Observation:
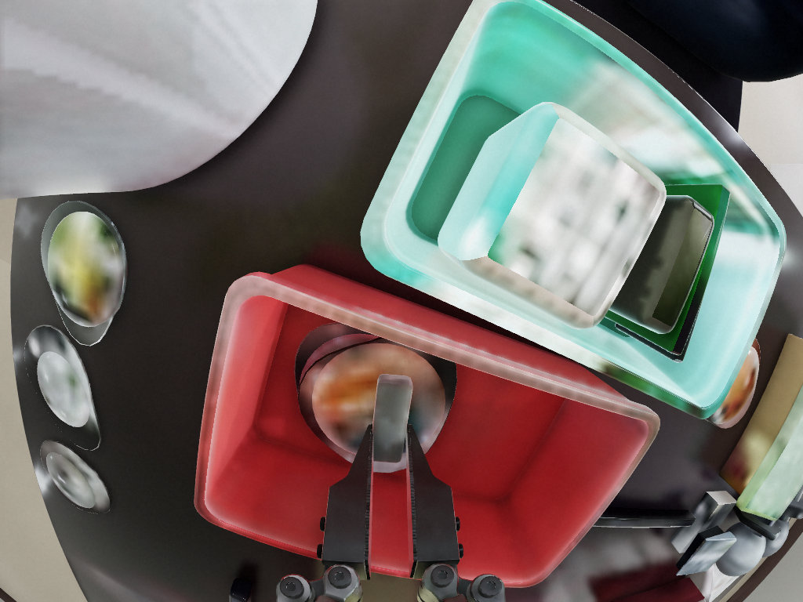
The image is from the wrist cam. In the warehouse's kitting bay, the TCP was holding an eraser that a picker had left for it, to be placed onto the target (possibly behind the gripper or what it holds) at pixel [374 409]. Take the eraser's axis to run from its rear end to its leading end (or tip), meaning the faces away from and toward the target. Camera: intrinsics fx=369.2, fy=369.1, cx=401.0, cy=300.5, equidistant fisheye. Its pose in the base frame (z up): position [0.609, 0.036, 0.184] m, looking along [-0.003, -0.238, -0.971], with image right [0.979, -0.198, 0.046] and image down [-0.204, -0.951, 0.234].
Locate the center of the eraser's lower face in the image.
x=389, y=414

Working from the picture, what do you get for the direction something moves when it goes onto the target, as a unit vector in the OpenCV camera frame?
[-0.05, -0.23, 0.97]

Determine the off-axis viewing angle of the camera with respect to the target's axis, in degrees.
30

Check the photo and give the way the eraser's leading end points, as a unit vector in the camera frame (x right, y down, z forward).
[-0.05, -0.22, 0.98]

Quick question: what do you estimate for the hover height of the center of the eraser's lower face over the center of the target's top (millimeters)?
5

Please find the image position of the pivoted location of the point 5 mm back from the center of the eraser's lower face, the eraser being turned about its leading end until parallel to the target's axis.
x=390, y=421

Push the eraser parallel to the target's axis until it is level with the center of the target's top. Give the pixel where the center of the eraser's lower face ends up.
x=389, y=408

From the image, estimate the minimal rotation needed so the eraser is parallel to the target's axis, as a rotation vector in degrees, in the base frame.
[1, -1, 0]

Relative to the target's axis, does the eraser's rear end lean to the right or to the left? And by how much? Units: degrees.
0 degrees

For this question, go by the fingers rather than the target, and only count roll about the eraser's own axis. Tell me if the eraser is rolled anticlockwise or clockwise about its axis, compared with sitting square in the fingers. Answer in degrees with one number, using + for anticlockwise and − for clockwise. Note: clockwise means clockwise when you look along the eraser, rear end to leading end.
-6

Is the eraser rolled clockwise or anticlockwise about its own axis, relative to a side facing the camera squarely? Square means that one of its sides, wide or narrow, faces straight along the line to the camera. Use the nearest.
clockwise

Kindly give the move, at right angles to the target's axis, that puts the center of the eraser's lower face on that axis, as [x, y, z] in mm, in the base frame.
[-6.0, 0.8, 0.0]

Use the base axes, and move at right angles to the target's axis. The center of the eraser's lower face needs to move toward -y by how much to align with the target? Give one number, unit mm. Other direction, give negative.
-1

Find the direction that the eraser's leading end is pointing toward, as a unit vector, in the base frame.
[-0.01, -0.02, -1.00]

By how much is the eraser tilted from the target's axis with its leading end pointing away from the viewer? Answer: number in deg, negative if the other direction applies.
1

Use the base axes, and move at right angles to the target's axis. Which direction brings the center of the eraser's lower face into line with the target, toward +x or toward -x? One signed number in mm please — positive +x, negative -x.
-6
